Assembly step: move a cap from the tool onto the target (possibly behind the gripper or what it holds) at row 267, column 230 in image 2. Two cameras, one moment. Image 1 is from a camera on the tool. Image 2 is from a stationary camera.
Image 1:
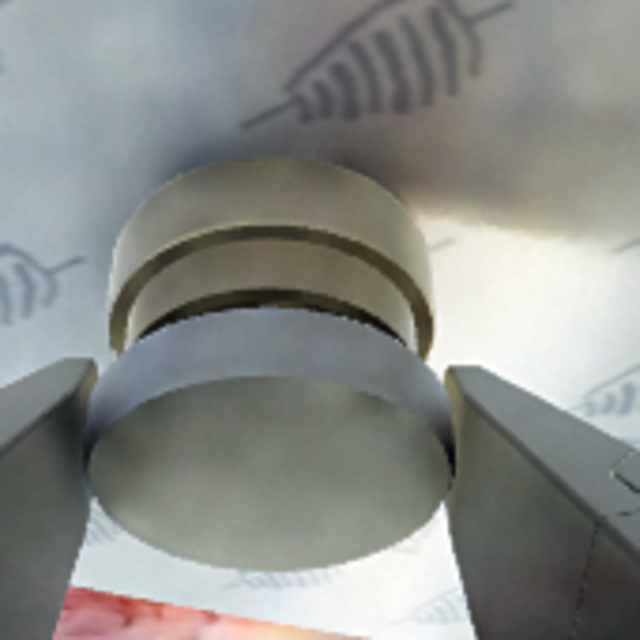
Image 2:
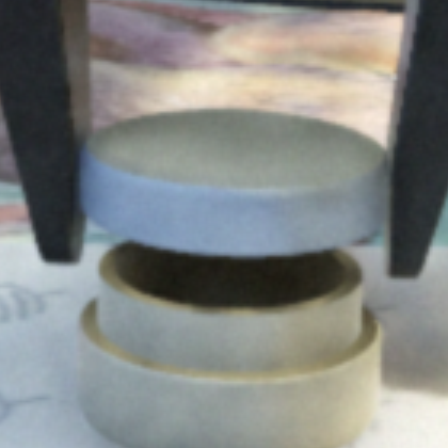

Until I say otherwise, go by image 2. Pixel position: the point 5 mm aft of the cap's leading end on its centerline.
[234, 169]
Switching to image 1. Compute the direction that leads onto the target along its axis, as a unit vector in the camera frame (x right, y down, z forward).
[0.05, -0.78, 0.63]
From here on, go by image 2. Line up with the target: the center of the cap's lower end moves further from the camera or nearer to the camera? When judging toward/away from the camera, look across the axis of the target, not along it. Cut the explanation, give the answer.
nearer
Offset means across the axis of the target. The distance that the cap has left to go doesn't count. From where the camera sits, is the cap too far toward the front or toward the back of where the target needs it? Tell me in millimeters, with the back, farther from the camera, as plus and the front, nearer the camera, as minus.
+2.9 mm
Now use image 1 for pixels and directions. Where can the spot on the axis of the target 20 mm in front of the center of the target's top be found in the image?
[267, 538]
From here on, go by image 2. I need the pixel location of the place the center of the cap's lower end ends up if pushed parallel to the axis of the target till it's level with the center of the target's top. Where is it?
[232, 259]
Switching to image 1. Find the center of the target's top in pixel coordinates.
[270, 386]
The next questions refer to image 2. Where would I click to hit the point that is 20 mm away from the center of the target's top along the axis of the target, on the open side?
[234, 114]
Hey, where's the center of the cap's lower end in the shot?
[233, 206]
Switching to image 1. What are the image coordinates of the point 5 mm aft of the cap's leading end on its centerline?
[269, 461]
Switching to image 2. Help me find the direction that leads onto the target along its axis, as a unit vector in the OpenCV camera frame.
[-0.02, 0.99, 0.17]
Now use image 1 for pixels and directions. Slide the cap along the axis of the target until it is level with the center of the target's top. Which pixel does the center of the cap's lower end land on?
[271, 370]
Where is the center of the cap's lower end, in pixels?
[270, 422]
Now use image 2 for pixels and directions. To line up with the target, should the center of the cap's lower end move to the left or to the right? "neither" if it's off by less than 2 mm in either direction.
neither
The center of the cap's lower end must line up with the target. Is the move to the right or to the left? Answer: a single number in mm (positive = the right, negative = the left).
-0.2
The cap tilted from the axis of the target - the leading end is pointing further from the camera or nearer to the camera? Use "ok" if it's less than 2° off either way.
ok
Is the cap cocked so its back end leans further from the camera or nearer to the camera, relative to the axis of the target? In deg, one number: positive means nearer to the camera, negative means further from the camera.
+1
